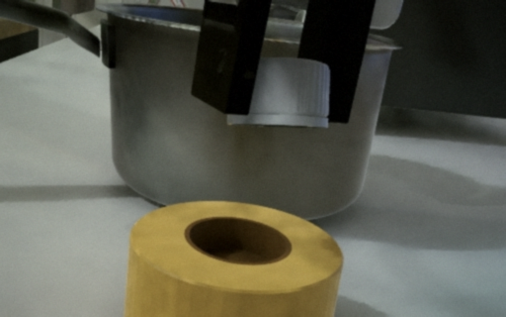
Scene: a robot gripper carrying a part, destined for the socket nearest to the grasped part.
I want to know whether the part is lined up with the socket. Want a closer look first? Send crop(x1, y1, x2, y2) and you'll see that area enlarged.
crop(130, 27, 420, 317)
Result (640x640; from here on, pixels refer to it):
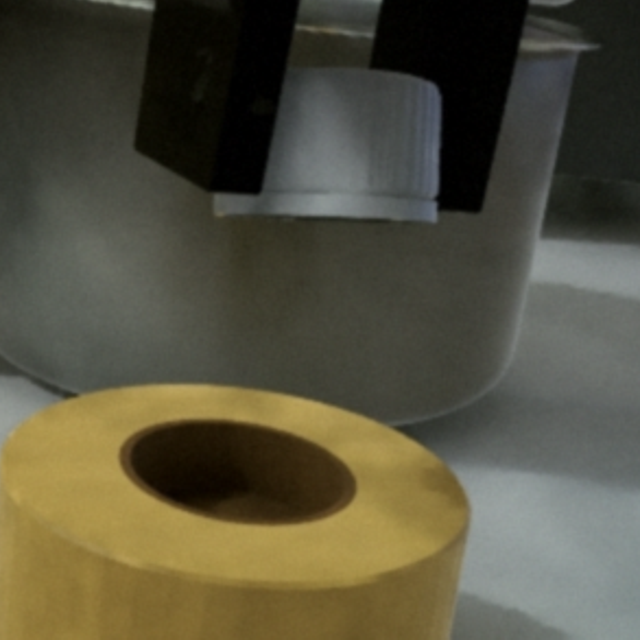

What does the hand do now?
Tilt the part's upper end 5.3° to the right and 13.9° nearer to the camera, pivoting on its lower end. Shift the part 7 mm to the left and 1 mm further from the camera. Then guide it straight in.

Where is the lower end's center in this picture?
x=323, y=218

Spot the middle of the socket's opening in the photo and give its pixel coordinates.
x=237, y=467

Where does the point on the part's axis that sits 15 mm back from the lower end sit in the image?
x=328, y=97

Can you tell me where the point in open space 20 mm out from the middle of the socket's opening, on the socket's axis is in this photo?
x=255, y=324

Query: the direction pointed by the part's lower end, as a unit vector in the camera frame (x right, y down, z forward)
[-0.04, 1.00, 0.03]

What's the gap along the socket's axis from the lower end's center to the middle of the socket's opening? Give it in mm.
35 mm

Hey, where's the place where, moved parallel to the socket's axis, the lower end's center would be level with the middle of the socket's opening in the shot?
x=287, y=478

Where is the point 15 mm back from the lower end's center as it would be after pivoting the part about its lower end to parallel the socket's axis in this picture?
x=340, y=98
